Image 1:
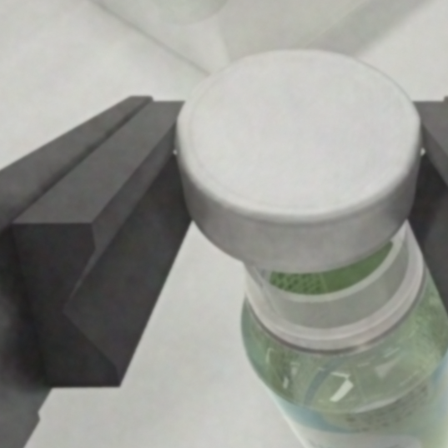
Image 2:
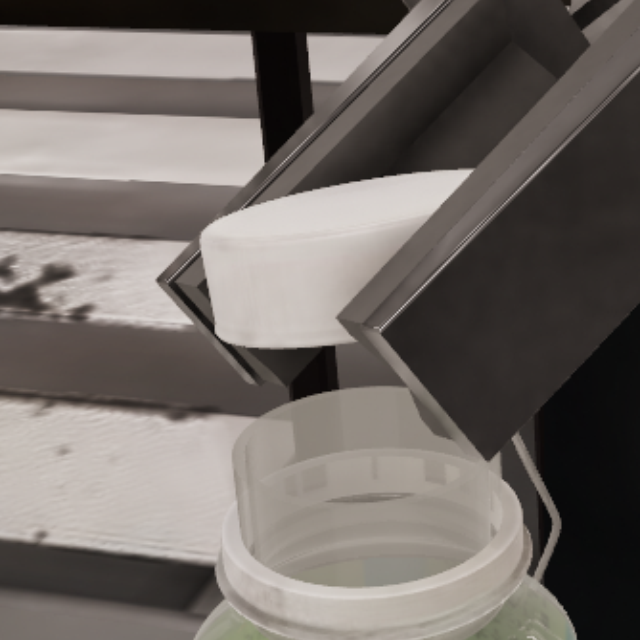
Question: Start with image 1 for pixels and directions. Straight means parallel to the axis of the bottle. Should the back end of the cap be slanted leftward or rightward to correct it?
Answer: It should be slanted leftward.
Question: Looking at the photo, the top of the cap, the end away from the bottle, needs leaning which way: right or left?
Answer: left
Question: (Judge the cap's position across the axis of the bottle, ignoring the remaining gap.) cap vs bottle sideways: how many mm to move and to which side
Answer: 0.8 mm, right
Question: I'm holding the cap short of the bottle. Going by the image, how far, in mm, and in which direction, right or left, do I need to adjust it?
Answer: 0.8 mm, right
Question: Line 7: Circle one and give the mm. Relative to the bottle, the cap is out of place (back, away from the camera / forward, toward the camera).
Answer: Forward, toward the camera, 2.9 mm
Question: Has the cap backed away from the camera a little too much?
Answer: No
